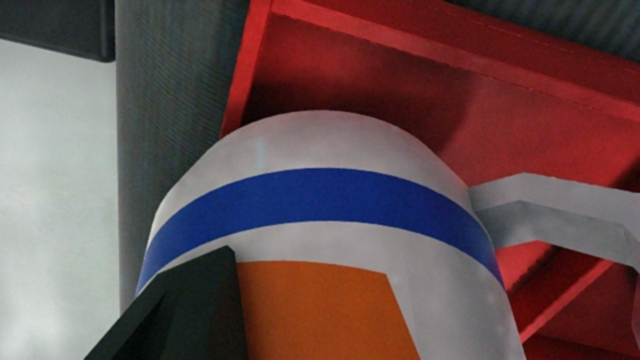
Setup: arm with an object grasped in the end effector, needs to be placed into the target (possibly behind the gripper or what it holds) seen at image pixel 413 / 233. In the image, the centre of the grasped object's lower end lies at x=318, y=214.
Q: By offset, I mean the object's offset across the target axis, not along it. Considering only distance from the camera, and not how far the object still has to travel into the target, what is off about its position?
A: It is too close to the camera

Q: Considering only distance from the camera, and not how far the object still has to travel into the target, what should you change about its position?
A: Move it farther from the camera

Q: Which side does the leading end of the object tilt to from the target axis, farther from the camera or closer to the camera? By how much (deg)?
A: 0°

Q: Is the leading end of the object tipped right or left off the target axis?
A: Left

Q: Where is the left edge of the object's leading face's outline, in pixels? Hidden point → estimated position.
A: x=184, y=220

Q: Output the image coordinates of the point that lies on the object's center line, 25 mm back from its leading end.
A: x=321, y=337

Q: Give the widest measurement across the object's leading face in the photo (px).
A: 273 px

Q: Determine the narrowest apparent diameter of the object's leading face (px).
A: 183 px

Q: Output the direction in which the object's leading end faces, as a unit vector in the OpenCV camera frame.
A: [-0.02, -0.71, 0.71]

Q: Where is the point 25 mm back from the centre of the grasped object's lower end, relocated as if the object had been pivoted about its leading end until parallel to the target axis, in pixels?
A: x=306, y=337

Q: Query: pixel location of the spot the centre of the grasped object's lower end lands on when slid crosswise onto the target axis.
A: x=414, y=248

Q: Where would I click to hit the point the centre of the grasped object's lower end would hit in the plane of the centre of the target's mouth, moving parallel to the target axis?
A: x=319, y=199
